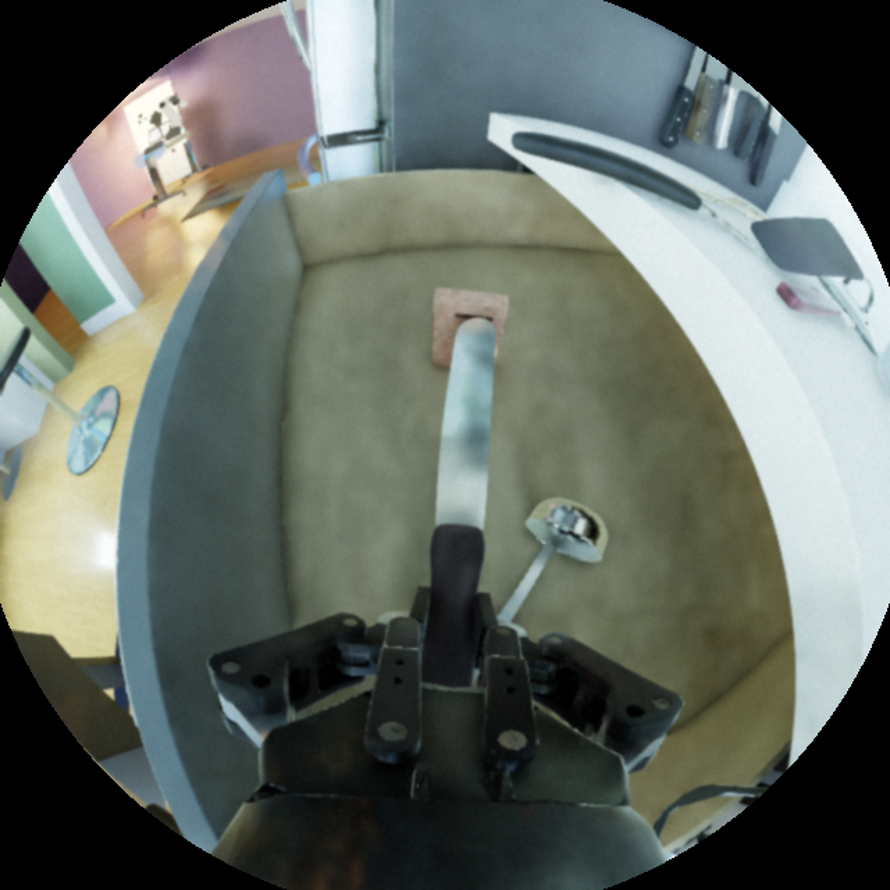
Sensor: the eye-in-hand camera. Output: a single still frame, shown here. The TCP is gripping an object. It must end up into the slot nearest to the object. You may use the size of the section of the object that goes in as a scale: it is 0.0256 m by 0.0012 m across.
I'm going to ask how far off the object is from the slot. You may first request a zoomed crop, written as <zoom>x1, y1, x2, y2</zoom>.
<zoom>400, 290, 540, 430</zoom>
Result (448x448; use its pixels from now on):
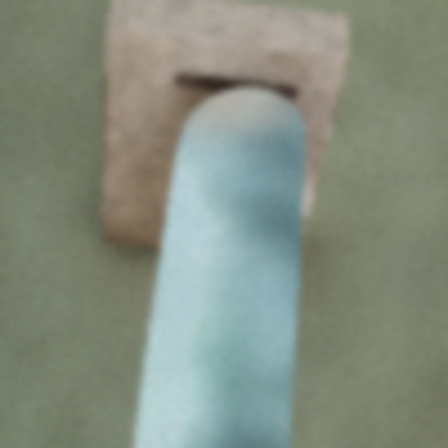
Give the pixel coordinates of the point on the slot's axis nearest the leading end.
(235, 95)
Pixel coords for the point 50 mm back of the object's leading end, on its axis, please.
(231, 253)
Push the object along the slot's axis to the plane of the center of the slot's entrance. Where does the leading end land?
(246, 79)
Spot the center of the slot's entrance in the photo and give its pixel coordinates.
(236, 87)
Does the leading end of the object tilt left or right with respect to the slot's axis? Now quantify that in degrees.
right, 1.2°
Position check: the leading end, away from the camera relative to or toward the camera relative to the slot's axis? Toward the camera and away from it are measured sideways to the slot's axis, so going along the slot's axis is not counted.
toward
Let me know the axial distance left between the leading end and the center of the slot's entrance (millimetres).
3 mm
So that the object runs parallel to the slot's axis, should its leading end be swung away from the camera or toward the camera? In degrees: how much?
toward, 0.2°
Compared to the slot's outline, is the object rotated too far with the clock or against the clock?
against
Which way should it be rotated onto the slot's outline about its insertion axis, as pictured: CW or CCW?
CW
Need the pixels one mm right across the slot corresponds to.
4.3
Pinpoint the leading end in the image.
(246, 88)
